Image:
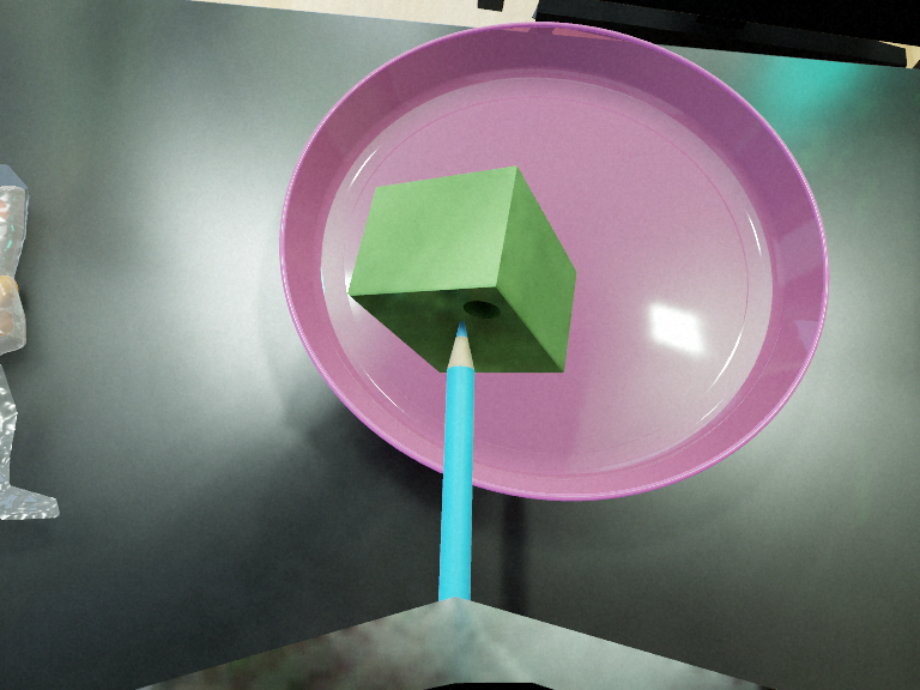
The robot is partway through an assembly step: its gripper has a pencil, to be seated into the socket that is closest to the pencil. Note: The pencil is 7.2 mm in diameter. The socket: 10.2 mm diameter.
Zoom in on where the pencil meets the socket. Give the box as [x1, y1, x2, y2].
[390, 260, 540, 410]
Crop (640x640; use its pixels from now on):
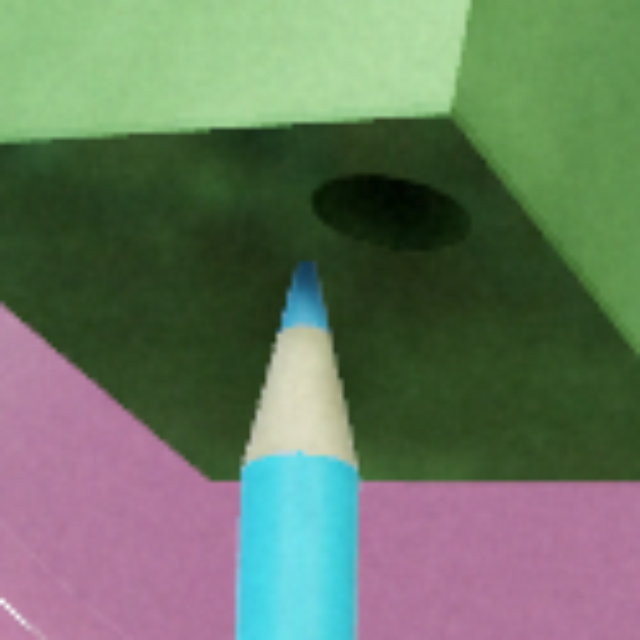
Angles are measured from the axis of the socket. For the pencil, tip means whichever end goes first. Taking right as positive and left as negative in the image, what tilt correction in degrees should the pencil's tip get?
9°
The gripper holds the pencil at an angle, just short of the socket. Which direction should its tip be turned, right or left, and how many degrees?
Right, 9 degrees
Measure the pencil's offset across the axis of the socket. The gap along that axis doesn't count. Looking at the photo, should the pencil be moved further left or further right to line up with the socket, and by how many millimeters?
Further right, 4.7 mm
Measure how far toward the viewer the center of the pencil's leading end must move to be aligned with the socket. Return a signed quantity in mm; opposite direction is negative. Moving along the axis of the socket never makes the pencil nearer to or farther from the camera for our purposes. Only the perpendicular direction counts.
4.6
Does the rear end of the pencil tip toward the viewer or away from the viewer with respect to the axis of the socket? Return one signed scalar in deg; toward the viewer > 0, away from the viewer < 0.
1
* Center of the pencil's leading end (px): [306, 260]
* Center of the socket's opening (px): [391, 213]
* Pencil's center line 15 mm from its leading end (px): [300, 482]
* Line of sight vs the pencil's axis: 65 deg
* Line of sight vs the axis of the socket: 65 deg
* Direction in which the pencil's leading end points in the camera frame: [0.03, -0.92, 0.40]
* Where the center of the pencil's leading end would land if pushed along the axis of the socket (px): [312, 230]
